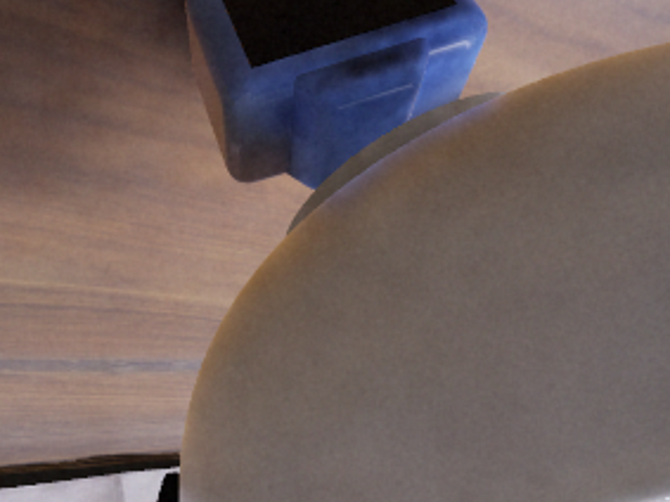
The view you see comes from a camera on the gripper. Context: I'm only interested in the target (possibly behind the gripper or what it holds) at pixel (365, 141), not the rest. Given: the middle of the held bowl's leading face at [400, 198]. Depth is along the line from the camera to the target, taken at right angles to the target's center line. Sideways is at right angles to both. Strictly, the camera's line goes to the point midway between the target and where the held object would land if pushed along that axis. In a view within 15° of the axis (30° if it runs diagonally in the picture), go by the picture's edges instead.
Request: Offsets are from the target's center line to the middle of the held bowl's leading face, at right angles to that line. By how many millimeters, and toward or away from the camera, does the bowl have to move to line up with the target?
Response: 5 mm away from the camera.
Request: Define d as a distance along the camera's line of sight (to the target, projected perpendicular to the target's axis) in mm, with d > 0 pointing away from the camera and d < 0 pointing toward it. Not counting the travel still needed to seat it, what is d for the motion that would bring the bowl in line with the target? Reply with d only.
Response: 5
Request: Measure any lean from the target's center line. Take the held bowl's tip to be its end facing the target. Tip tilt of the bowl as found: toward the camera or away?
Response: As found, the tip is tilted 7° toward the camera.
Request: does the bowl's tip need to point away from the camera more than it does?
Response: yes
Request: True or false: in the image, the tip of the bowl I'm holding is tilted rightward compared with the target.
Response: False
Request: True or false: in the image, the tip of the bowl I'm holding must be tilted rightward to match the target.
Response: True
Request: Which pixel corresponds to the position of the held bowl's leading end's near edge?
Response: [371, 142]
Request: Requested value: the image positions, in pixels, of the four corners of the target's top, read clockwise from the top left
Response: [329, 105], [426, 75], [394, 171], [315, 194]
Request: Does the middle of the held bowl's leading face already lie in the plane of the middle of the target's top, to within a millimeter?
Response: no
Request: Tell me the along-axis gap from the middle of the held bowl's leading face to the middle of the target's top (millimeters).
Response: 23
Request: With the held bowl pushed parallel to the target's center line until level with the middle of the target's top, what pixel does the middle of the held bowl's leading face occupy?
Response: [362, 128]
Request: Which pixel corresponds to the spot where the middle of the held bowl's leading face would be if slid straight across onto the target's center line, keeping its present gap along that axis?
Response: [402, 210]
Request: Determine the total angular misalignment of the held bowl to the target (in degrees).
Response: 7
